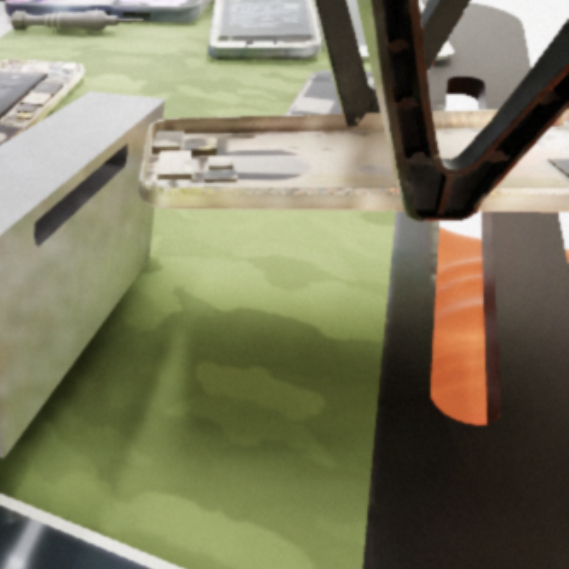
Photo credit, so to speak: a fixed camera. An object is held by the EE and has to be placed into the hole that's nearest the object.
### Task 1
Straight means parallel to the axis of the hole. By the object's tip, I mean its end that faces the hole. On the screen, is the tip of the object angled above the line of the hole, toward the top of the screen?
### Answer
No
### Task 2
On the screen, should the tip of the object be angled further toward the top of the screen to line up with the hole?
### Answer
Yes
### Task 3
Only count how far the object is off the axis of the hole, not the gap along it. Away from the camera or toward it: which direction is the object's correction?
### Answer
Toward the camera.
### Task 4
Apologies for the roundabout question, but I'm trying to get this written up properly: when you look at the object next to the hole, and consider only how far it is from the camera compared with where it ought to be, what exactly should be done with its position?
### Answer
Move it closer to the camera
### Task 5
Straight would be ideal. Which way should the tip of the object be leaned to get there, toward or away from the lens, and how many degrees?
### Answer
Away from the lens, 13°
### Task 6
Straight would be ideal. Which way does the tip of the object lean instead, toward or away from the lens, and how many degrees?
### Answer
Toward the lens, 13°
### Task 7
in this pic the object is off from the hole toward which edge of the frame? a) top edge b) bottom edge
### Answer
a
